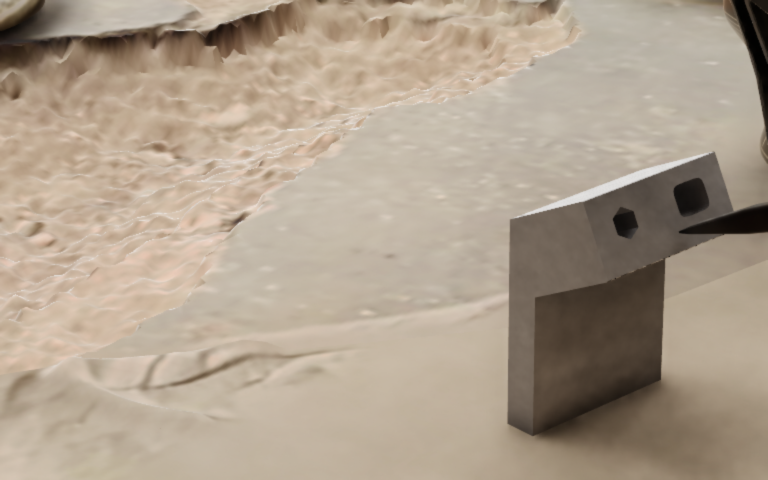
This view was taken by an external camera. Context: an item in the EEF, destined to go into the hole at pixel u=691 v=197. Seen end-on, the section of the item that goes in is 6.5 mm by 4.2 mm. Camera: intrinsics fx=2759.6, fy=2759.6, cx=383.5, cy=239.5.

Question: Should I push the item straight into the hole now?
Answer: No. Tilt the item's rear end 3 degrees toward the top of the picture, pivoting on its leading end. Move the item 6.9 mm toward the top of the picture and 5.2 mm further from the camera. Then guide it straight in.
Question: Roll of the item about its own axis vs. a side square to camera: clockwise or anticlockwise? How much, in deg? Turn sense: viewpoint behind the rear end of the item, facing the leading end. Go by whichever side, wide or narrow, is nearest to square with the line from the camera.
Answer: anticlockwise, 11 degrees
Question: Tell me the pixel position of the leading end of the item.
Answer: [686, 229]
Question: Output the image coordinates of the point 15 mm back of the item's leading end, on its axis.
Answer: [731, 222]
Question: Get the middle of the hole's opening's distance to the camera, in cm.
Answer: 64.1 cm
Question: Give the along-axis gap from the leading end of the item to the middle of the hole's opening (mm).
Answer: 1.6 mm
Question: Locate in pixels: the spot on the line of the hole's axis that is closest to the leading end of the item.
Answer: [696, 196]
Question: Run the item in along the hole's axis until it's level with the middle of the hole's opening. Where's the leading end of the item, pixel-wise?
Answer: [682, 230]
